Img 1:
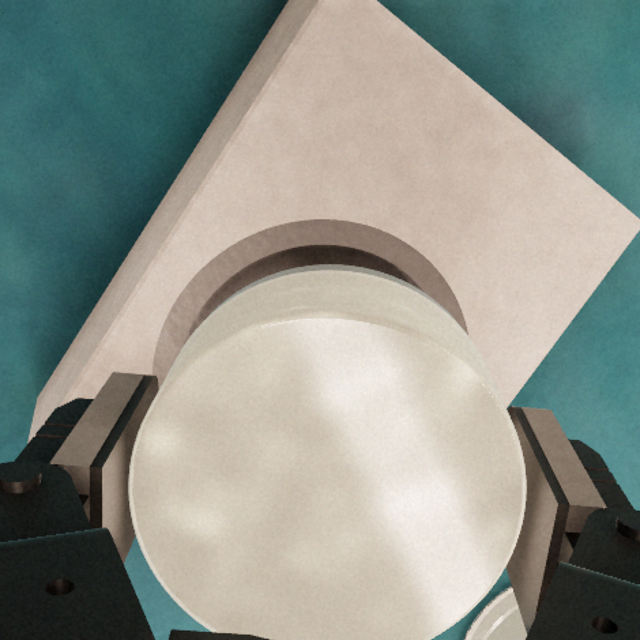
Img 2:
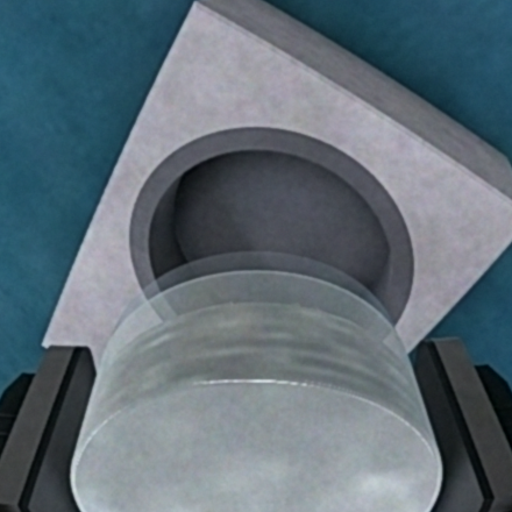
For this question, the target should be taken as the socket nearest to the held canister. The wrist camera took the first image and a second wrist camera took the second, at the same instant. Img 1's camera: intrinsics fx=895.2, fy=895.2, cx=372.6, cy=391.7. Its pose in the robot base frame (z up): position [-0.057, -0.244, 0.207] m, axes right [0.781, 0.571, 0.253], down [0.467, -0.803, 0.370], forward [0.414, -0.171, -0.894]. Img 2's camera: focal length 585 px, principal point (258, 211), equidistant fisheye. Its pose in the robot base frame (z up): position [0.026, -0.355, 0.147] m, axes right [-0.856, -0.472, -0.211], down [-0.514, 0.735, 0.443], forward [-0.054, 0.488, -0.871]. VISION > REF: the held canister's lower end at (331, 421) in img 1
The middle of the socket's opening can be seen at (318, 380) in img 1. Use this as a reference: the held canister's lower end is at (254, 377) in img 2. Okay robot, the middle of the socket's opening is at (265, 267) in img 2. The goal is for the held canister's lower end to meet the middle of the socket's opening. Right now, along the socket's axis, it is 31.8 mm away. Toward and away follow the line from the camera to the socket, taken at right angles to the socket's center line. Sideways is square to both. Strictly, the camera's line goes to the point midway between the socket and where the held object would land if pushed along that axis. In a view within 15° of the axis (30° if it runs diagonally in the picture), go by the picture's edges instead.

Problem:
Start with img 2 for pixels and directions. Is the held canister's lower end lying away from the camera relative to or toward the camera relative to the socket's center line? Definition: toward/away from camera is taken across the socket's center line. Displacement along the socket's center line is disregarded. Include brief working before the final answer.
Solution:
Img 2: leading end at (254, 377), socket at (265, 267)
Img 1: leading end at (331, 421), socket at (318, 380)
Let g be the gap along the axis, d the offset away from img 2's camera, and s the offset to the right in img 2
s ≈ 5.5 mm
In img 2 it looks 20.2 mm out along the axis: 0.56 g + 0.83 d - 0.03 s = 20.2
In img 1 it looks 7.4 mm out along the axis: 0.41 g - 0.61 d - 0.68 s = 7.4
Solving: g = 31.8 mm, d = 3.1 mm
So: away
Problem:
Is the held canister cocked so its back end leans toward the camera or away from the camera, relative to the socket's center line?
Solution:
toward
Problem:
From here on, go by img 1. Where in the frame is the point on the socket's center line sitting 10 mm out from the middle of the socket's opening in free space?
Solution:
(328, 398)
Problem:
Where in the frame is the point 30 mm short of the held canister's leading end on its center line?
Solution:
(328, 502)
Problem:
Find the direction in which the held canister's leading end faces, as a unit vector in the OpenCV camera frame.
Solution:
[-0.03, -0.36, 0.93]
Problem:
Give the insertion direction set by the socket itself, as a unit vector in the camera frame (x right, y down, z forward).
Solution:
[-0.25, -0.37, 0.89]
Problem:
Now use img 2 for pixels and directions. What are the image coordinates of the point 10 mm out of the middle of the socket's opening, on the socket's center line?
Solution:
(256, 291)
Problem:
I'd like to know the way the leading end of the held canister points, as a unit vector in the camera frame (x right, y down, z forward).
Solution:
[-0.01, -0.45, 0.89]
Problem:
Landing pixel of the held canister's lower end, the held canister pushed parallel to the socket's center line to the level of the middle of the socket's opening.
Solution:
(284, 285)
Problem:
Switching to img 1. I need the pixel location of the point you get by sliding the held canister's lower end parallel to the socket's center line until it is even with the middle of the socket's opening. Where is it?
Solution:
(299, 360)
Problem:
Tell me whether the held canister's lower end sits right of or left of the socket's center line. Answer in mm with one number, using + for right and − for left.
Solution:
-1.5
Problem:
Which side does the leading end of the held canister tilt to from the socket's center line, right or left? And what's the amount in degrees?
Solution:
right, 11 degrees
